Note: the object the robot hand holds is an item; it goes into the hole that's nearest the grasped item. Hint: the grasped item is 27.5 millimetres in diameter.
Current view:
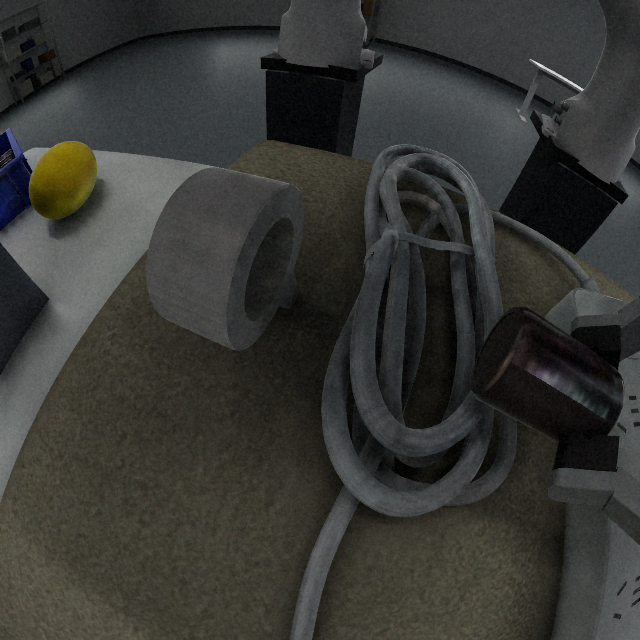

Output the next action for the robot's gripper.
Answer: Swing the item's back end 7° toward the top of the picture and 5° further from the camera, pivoting on its leading end. Shift the item 1.2 mm toward the bottom of the picture and 5.5 mm further from the camera. Then push it straight in.

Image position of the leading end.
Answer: (495, 349)

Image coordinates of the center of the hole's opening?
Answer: (271, 270)

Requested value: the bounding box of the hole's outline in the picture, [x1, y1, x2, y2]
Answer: [244, 217, 293, 321]

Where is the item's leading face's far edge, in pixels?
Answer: (481, 344)

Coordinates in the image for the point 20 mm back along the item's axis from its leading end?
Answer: (549, 381)

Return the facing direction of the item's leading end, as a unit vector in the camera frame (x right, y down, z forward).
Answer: [-0.87, -0.46, 0.19]

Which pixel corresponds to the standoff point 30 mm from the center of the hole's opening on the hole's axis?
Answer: (373, 306)

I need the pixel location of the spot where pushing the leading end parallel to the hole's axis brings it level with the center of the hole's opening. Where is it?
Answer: (266, 264)
